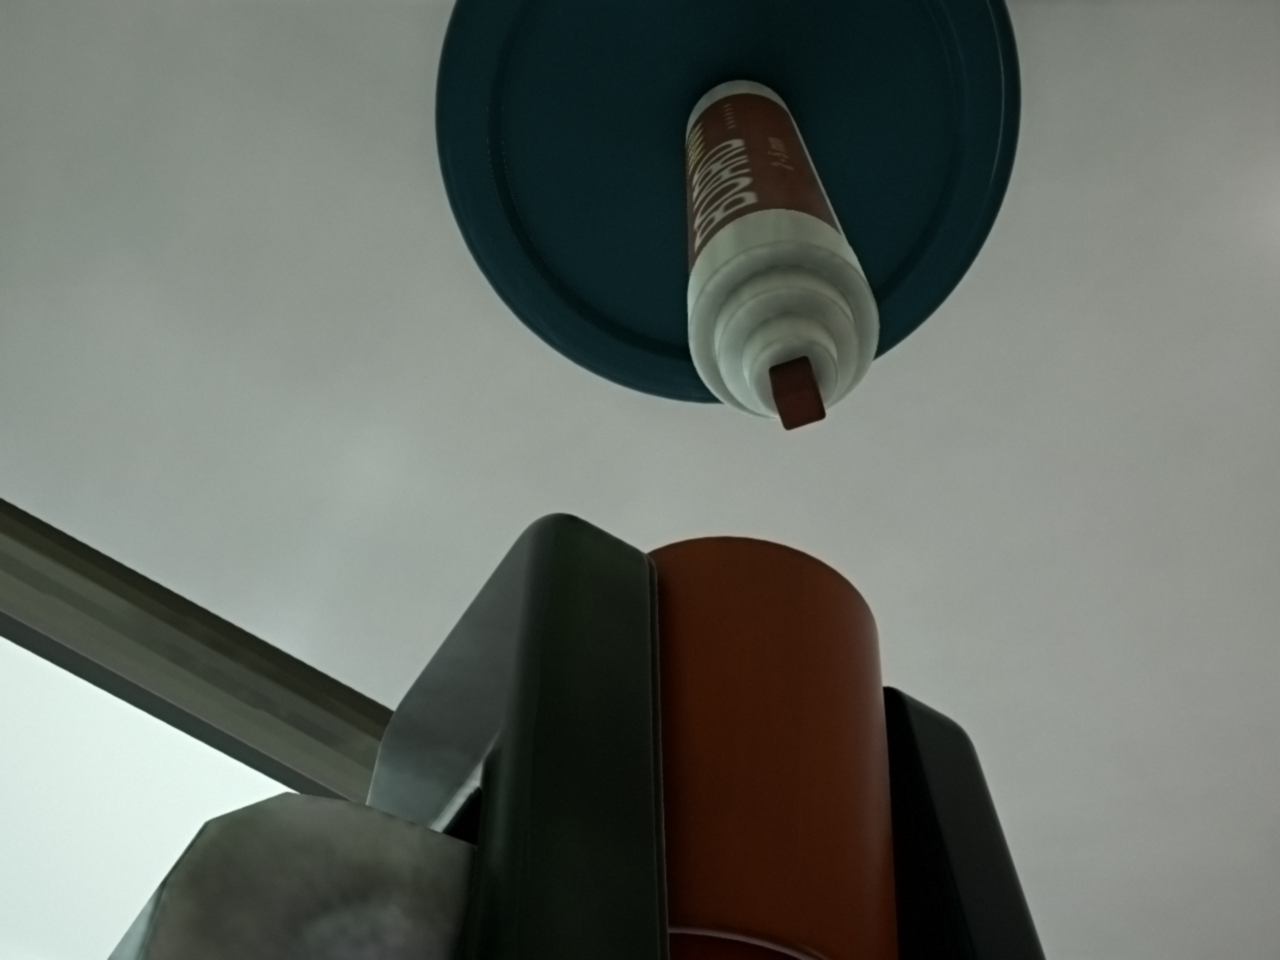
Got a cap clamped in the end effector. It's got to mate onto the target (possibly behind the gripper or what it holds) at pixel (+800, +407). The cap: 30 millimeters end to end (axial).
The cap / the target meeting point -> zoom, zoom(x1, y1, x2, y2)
zoom(350, 180, 1130, 960)
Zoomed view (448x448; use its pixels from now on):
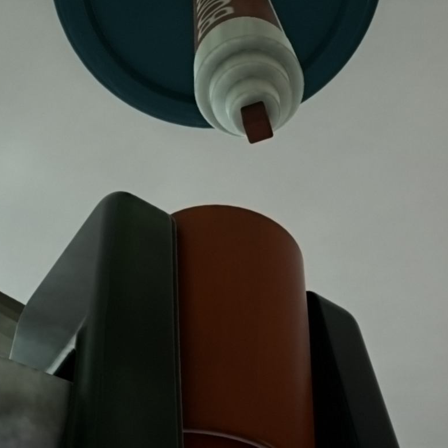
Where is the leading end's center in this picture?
(221, 262)
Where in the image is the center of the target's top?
(258, 130)
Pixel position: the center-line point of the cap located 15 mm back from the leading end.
(210, 378)
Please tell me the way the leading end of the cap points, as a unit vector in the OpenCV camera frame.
[0.12, -0.65, 0.75]
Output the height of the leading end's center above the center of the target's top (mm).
27
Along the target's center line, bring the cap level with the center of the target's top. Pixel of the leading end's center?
(213, 158)
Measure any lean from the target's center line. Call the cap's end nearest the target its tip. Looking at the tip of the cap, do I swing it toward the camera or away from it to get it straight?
Away
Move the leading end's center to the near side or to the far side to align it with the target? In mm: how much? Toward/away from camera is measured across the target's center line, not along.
3 mm to the near side
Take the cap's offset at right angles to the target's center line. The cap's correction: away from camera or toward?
Toward the camera.
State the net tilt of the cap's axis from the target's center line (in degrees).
16
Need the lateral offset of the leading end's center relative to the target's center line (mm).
8
